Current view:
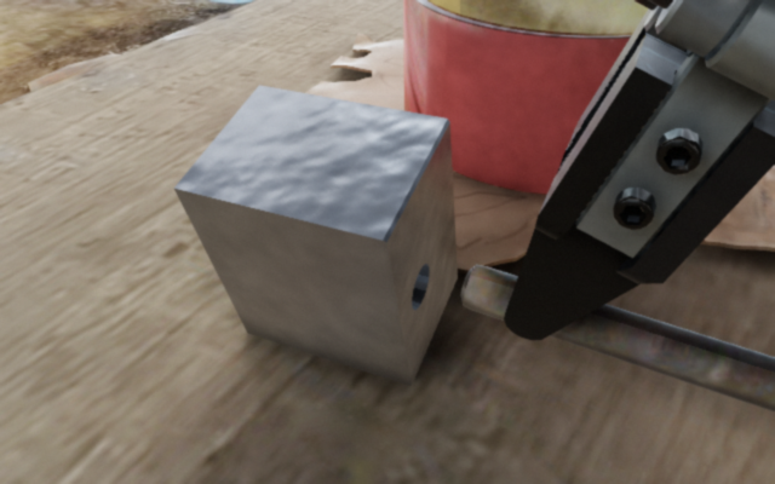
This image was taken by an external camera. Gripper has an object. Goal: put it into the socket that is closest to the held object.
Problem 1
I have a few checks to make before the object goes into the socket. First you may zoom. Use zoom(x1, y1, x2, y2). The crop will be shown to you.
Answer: zoom(380, 190, 530, 340)
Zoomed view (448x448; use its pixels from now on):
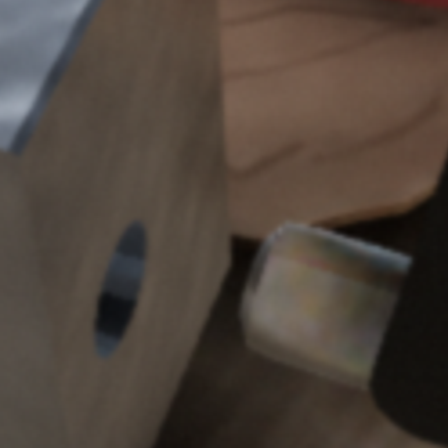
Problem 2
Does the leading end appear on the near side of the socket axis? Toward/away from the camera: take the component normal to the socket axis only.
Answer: yes
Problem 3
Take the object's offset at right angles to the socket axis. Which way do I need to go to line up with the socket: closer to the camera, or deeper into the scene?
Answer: Deeper into the scene.
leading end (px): (254, 279)
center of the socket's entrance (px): (121, 289)
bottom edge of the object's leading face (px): (233, 342)
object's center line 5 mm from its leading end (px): (325, 303)
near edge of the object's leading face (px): (244, 276)
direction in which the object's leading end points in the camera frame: [-0.91, -0.29, 0.28]
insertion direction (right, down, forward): [-0.92, -0.23, 0.33]
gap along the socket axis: 9.3 mm
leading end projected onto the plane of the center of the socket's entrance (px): (124, 245)
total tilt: 5°
